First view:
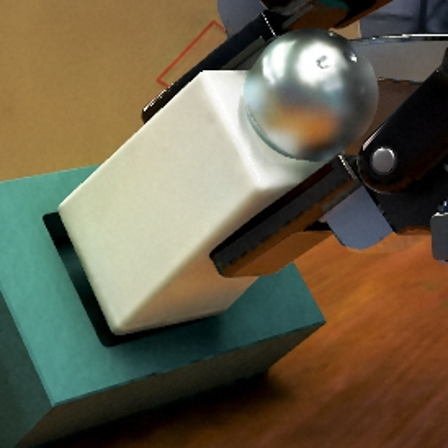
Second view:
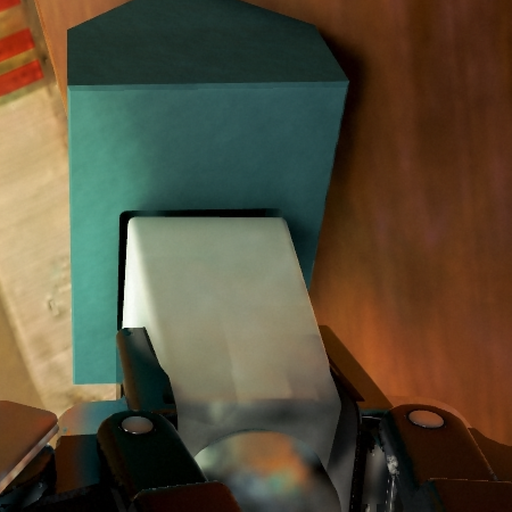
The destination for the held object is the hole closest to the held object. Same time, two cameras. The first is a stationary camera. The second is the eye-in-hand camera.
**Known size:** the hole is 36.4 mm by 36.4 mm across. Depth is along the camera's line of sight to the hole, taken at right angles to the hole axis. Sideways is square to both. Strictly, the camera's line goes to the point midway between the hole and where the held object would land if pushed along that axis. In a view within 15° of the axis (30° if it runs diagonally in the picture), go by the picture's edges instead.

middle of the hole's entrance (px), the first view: (133, 265)
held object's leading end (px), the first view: (140, 262)
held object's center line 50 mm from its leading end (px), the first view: (261, 143)
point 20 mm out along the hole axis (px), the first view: (171, 223)
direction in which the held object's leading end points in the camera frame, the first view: [-0.47, 0.51, 0.72]
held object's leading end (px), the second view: (200, 280)
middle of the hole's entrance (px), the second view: (196, 274)
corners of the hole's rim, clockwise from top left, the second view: (119, 210), (284, 208), (264, 331), (116, 333)
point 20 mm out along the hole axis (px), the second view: (207, 331)
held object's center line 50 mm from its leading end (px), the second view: (239, 436)
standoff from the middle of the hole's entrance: 3 mm
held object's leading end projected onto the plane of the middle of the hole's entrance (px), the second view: (198, 273)
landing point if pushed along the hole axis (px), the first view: (135, 267)
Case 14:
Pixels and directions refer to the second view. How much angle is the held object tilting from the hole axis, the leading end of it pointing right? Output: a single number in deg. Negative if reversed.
-1.5
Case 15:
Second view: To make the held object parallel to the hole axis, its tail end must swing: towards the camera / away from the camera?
away
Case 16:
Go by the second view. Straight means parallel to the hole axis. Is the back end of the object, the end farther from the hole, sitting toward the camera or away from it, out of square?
Toward the camera
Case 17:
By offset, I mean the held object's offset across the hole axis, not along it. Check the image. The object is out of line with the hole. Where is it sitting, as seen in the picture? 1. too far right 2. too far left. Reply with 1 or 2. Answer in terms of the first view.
1
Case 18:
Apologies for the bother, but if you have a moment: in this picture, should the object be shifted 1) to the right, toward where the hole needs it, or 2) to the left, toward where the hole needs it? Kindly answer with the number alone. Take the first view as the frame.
2
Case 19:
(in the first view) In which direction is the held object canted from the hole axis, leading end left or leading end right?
left
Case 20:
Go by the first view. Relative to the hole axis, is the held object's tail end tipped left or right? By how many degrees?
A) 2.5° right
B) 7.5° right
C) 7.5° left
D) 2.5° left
A
